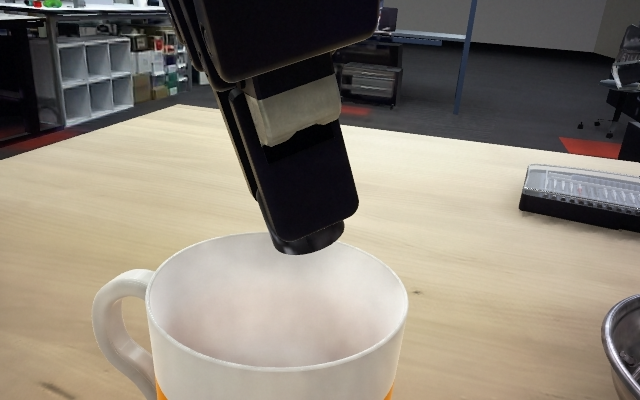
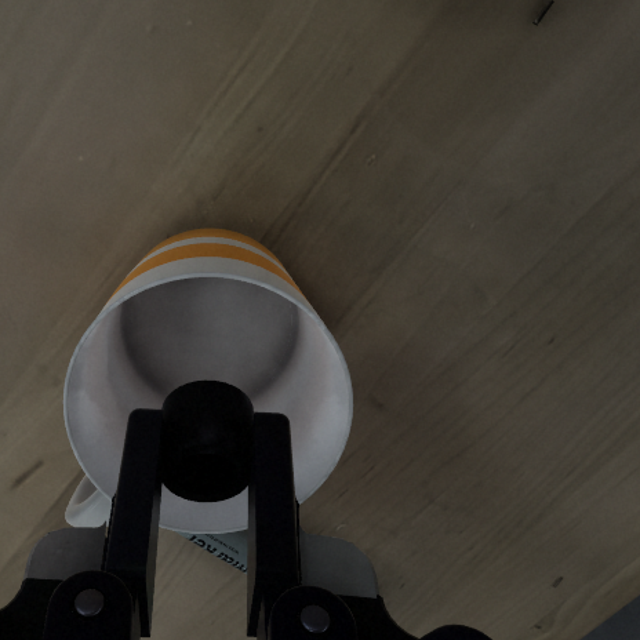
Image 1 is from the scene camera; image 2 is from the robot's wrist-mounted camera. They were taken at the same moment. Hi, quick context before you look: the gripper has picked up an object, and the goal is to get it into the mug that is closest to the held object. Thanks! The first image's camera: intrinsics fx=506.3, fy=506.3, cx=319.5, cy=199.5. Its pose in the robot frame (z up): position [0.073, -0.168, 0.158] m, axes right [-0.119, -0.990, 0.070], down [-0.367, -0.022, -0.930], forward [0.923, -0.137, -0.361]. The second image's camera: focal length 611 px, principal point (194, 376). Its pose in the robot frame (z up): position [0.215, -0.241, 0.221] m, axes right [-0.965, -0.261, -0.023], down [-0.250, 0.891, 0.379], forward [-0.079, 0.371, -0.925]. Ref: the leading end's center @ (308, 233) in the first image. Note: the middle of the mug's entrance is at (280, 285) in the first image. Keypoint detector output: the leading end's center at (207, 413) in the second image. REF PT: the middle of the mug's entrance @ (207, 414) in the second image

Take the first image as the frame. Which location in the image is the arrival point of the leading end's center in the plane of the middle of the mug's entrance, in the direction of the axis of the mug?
(305, 281)

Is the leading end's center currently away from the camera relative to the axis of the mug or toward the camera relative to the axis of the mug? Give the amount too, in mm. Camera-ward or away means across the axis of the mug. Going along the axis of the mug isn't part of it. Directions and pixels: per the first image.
away, 2.6 mm

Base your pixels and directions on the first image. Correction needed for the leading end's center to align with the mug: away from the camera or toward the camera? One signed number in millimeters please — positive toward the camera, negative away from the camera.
+2.6

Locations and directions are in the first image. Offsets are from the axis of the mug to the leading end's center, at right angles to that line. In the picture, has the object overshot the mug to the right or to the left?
It has overshot to the right.

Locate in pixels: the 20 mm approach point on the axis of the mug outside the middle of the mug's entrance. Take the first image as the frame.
(283, 220)

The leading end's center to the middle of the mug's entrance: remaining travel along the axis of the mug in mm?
15.3 mm

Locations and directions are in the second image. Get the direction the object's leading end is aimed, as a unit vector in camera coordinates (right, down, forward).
[0.04, -0.67, 0.74]

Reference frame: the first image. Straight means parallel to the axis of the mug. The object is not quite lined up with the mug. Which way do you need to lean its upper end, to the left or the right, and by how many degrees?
To the right, 19°

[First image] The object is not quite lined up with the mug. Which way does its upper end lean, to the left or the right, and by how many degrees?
To the left, 19°

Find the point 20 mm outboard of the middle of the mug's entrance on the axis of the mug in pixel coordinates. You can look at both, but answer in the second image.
(206, 454)

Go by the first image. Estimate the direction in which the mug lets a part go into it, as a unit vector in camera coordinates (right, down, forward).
[-0.07, 0.93, 0.36]

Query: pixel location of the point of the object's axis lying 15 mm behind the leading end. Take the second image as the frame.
(205, 466)

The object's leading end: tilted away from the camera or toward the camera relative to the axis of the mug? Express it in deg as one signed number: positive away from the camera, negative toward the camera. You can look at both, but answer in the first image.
+6

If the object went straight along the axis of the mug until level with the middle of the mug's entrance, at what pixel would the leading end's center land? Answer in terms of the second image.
(207, 386)

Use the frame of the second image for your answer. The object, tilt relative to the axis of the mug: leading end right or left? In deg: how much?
right, 1 degree
